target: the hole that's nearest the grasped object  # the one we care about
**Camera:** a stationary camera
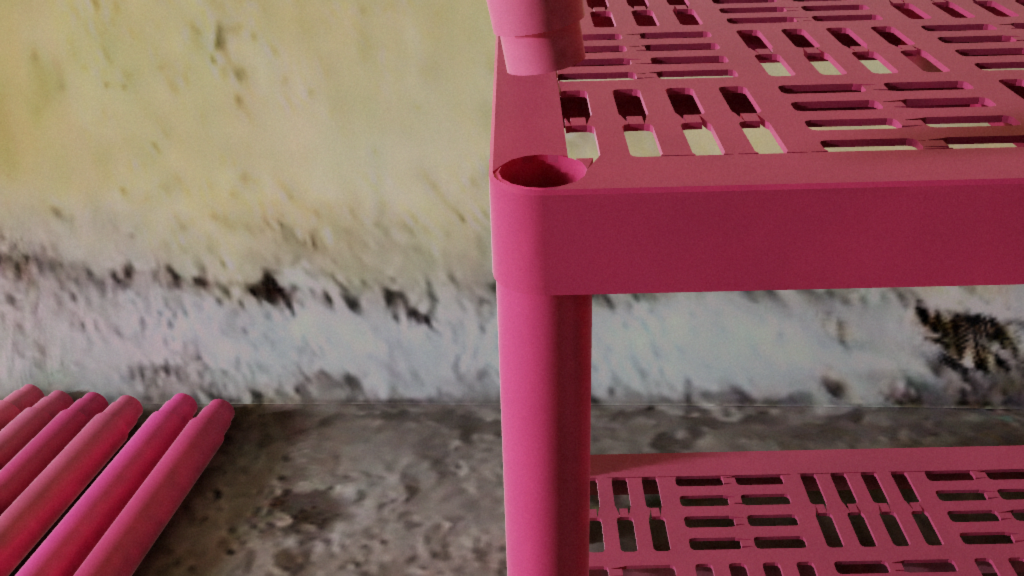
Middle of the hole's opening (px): [542, 171]
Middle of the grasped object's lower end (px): [546, 63]
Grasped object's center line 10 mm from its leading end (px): [538, 18]
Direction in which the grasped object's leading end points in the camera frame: [0.19, 0.89, 0.42]
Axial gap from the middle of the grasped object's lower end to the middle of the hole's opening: 28 mm
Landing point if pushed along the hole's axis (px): [547, 181]
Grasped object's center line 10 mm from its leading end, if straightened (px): [545, 18]
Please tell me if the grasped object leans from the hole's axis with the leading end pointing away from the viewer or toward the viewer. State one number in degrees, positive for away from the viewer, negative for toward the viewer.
-2
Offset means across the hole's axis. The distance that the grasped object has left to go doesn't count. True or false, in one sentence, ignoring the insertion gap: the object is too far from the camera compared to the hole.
False, it is not too far from the camera.
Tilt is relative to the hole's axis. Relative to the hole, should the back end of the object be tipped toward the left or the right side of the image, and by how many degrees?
Toward the right side, 10 degrees
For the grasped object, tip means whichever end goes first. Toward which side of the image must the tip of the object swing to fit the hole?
Left
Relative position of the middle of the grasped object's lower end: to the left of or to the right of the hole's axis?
Right
